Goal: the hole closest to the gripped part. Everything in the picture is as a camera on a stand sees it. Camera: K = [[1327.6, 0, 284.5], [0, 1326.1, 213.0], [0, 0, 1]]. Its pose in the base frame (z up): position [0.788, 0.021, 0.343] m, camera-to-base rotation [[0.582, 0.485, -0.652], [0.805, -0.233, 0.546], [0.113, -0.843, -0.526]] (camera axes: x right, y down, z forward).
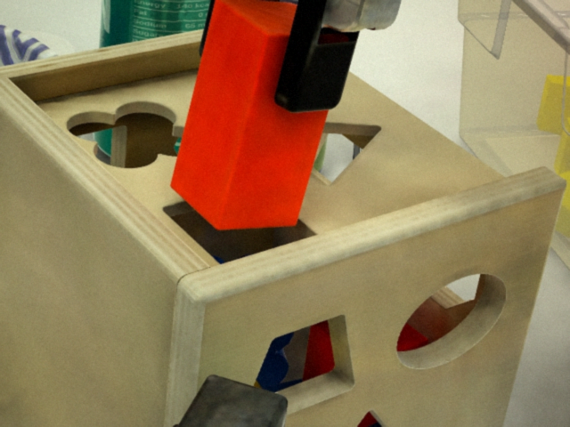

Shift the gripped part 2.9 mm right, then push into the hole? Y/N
No. Tilt the gripped part's top 7.8° left and 8.4° closer to the camera, pivoting on its leading end. Turn it 3.1° counterclockwise, as seen from its top. Then make that move, and guide it straight in.

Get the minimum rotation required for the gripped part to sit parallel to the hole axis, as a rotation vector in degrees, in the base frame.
[11, 2, 0]

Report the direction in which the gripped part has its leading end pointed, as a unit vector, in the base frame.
[0.03, -0.20, -0.98]

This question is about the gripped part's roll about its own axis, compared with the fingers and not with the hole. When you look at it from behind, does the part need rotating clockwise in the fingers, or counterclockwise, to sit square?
counterclockwise

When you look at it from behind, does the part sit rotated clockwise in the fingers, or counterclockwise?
clockwise

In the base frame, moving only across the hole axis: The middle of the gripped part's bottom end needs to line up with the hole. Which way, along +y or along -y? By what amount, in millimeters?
1.0 mm +y

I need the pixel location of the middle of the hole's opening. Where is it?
[240, 222]

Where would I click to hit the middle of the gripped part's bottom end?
[232, 207]

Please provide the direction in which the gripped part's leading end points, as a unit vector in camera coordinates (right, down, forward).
[-0.25, 0.89, 0.39]

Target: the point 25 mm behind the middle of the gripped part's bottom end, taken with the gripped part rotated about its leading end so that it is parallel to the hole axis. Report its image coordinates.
[240, 134]

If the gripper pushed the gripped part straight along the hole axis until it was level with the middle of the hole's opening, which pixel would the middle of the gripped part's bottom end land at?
[231, 218]
